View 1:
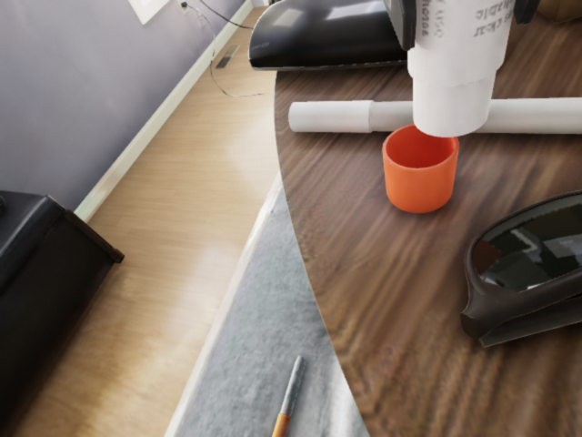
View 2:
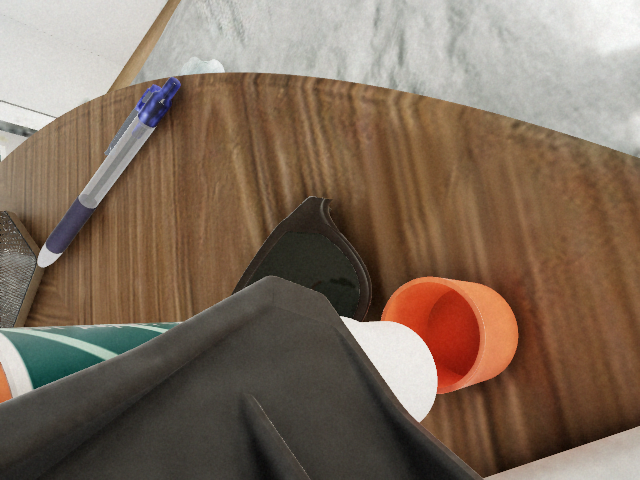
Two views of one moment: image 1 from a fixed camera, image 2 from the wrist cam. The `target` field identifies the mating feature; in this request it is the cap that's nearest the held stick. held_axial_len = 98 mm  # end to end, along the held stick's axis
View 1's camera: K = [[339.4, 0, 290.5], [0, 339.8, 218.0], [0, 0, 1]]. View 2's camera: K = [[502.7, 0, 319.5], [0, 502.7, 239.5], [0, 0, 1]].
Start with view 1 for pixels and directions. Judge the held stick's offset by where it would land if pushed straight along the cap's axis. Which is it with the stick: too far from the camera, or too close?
Too far from the camera, 4.5 mm.
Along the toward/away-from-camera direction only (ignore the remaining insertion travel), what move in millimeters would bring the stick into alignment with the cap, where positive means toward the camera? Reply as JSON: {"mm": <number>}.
{"mm": 4.5}
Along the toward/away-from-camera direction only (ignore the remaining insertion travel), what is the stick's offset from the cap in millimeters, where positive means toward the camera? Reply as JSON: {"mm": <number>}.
{"mm": -4.5}
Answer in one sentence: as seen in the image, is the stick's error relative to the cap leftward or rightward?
Its error is rightward.
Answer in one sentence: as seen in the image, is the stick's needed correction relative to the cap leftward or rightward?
Its needed correction is leftward.
